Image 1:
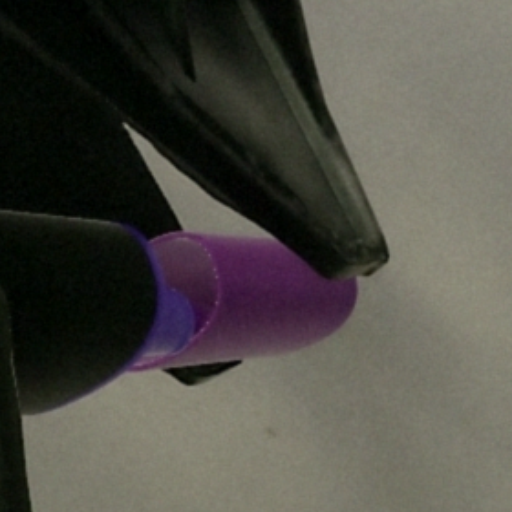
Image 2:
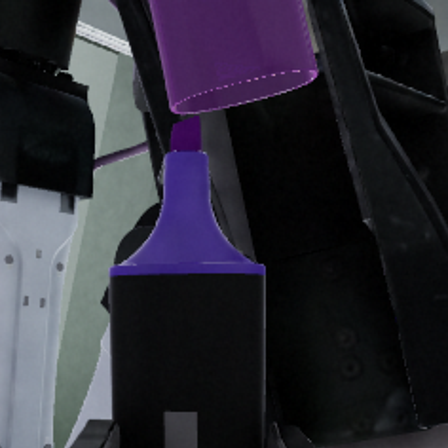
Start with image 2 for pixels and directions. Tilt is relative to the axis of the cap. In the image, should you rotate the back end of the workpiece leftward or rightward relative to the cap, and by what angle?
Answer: Rightward, 12°
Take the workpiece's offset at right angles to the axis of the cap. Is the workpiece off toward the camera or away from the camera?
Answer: toward the camera
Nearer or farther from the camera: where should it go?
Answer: farther
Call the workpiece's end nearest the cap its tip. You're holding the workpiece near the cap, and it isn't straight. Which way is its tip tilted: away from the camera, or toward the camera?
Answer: away
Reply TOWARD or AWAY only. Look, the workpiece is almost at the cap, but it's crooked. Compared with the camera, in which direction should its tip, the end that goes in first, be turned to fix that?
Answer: TOWARD
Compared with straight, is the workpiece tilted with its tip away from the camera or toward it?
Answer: It's tilted with its tip away from the camera.
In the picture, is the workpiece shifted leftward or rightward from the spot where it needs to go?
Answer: It's shifted leftward.
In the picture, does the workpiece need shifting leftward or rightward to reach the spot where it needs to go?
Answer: It needs shifting rightward.
